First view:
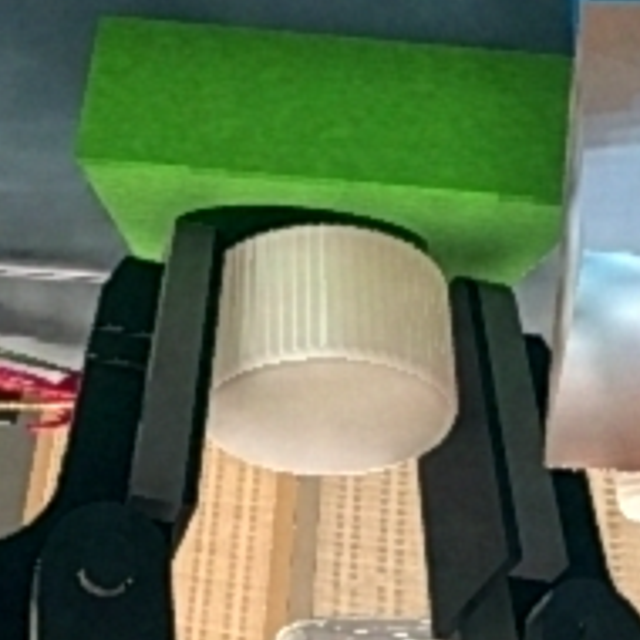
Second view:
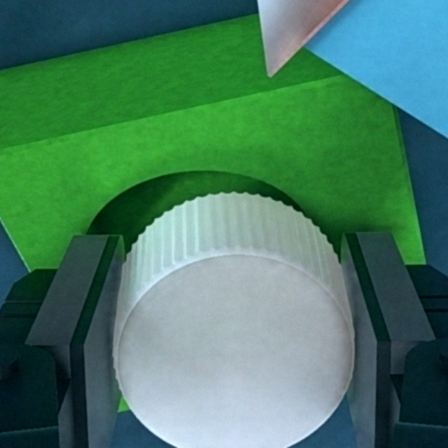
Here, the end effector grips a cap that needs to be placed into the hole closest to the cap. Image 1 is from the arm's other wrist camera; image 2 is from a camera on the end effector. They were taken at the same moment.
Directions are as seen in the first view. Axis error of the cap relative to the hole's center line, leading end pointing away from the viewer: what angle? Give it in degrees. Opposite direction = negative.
22
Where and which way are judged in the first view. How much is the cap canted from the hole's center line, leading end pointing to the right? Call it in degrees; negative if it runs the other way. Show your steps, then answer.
Leading end at (323, 295)
10 mm back along its center line: (324, 365)
If it were straight, that would be at (317, 374)
The difference has a component of 5.7 px to the right
At about 7.86 px/mm, that's 5.7 / 7.86 = 0.7 mm
Its rear end leans asin(0.7 / 10) = 4° that way, so its leading end points to the left
Final answer: -4
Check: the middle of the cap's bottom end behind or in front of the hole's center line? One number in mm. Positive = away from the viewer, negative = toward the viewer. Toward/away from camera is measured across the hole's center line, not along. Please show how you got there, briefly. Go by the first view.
The first view: leading end at (323, 295), hole at (300, 239)
The second view: leading end at (231, 294), hole at (200, 252)
Let g be the gap along the axis, d the offset away from the first view's camera, and s the offset to the right in the first view
s ≈ 3.7 mm
In the first view it looks 7.0 mm out along the axis: 0.97 g + 0.22 d = 7.0
In the second view it looks 6.3 mm out along the axis: 0.75 g + 0.64 d - 0.15 s = 6.3
Solving: g = 6.5 mm, d = 3.1 mm
Final answer: 3.1
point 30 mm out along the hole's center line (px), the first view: (279, 485)
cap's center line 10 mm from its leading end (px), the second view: (233, 331)
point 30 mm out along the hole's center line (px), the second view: (207, 432)
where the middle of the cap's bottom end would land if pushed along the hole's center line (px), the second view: (229, 260)
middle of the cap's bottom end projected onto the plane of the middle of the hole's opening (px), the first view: (326, 247)
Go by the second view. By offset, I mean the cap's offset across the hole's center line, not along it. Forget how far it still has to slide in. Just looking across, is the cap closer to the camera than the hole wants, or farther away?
farther away
